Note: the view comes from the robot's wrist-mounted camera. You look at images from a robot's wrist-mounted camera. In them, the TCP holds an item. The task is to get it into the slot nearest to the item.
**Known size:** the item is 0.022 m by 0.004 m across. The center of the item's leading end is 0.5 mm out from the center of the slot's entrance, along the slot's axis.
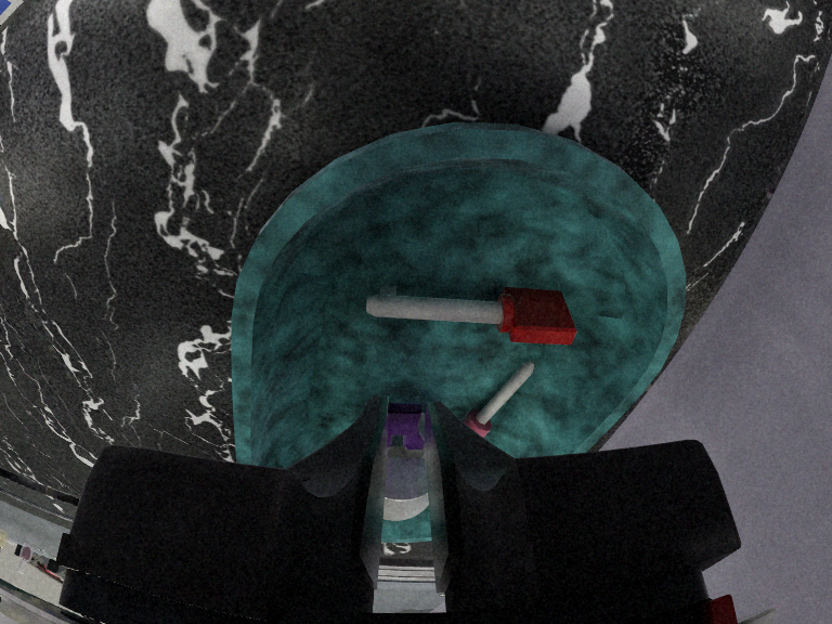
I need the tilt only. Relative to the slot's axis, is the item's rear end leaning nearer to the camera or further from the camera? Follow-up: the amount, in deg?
Further, 1°
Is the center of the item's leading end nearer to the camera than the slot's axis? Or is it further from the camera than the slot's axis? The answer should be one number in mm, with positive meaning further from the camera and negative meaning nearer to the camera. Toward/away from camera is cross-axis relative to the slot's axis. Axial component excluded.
2.2
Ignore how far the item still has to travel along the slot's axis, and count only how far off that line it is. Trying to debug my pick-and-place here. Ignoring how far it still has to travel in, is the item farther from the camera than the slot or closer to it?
Farther
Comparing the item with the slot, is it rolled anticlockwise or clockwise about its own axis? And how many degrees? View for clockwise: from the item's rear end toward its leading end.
Anticlockwise, 1°
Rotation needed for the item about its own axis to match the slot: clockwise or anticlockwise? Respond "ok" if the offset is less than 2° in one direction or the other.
ok
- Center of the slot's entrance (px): [400, 452]
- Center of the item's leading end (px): [397, 446]
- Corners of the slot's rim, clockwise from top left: [373, 445], [427, 447], [427, 458], [372, 456]
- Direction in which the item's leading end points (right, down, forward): [-0.08, 0.63, 0.77]
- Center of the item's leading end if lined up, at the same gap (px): [400, 451]
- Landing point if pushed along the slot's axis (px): [396, 446]
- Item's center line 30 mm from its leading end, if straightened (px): [401, 417]
